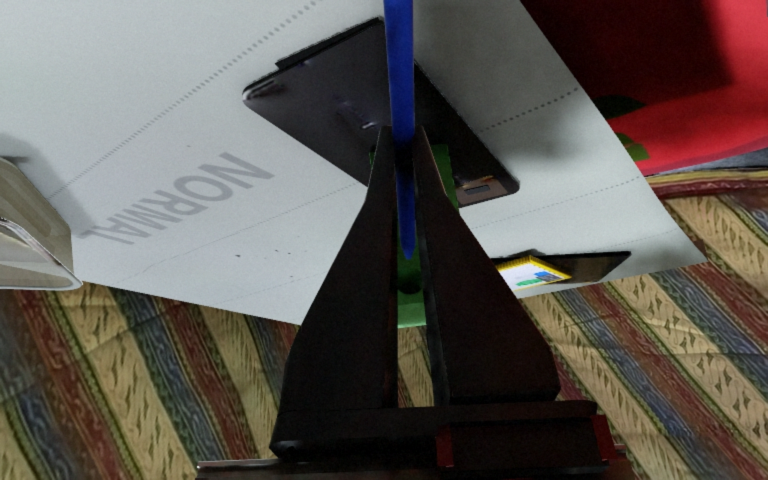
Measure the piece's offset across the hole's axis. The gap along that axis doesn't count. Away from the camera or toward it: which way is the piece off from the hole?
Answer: away
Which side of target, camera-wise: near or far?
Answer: Far.
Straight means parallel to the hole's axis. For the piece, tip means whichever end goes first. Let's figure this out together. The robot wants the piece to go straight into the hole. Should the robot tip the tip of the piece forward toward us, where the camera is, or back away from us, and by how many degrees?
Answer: Back away from us, 8 degrees.
